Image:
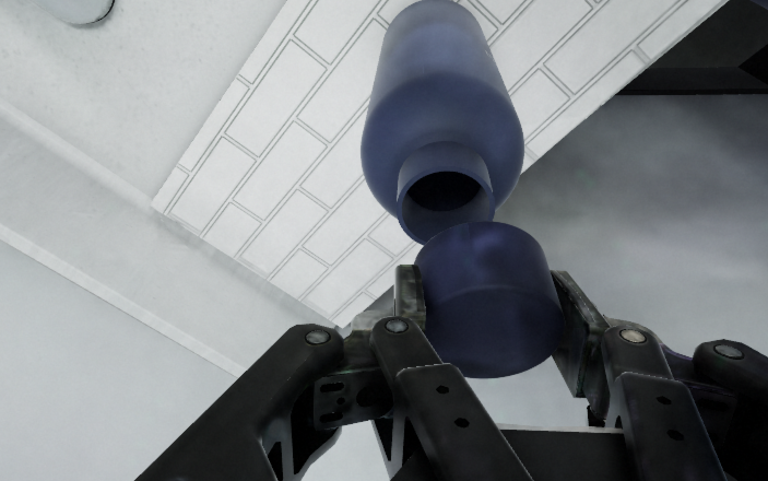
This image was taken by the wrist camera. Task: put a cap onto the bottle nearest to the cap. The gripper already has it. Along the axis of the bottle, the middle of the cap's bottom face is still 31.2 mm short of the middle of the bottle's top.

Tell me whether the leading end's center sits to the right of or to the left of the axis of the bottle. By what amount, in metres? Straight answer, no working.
Right, 0.009 m

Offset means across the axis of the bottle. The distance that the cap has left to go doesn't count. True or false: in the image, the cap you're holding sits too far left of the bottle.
False

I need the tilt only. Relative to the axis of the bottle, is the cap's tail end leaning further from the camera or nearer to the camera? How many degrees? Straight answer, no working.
Further, 6.9°

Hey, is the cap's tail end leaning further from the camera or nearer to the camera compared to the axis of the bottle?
Further

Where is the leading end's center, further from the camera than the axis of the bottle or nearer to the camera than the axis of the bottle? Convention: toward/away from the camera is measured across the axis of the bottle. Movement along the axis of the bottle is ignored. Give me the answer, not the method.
Further
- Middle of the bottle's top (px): (445, 210)
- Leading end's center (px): (477, 269)
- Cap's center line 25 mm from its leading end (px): (488, 331)
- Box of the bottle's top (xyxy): [396, 166, 495, 249]
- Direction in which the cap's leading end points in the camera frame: [0.04, -0.65, 0.76]
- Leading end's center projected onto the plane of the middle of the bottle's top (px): (470, 217)
